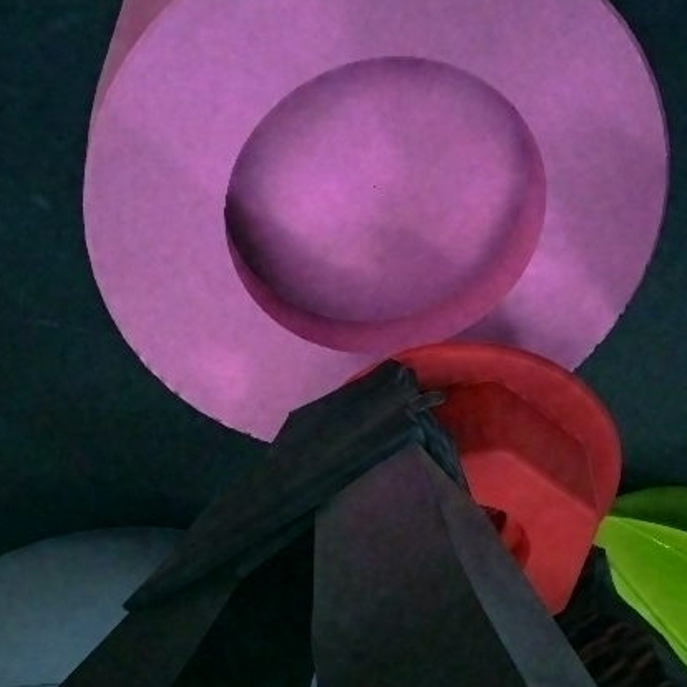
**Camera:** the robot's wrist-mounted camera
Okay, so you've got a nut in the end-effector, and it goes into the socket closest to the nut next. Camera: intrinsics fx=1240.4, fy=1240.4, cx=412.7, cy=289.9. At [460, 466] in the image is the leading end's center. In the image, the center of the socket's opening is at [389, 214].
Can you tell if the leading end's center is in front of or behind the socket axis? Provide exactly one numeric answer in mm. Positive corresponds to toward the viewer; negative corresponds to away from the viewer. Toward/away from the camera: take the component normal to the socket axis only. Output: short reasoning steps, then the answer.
Leading end at [460, 466], socket at [389, 214]
Gap along the axis ≈ 14.8 mm
Pushed straight in, it lands at [432, 392]
Its miss has a component of 181.7 px away from the viewer
Scale that way ≈ 7.52 px/mm
Offset = 181.7 / 7.52 = 24.2 mm
Final answer: -24.2

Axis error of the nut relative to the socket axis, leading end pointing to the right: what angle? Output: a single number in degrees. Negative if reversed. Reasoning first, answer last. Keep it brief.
Leading end at [460, 466]
10 mm back along its center line: [465, 532]
If it were straight, that would be at [481, 525]
The difference has a component of 18.1 px to the left
At about 9.85 px/mm, that's 18.1 / 9.85 = 1.8 mm
Its rear end leans asin(1.8 / 10) = 10° that way, so its leading end points to the right
Final answer: 10
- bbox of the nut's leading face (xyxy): [300, 336, 618, 579]
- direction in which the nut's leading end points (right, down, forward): [-0.02, -0.55, 0.84]
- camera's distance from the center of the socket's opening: 13.5 cm
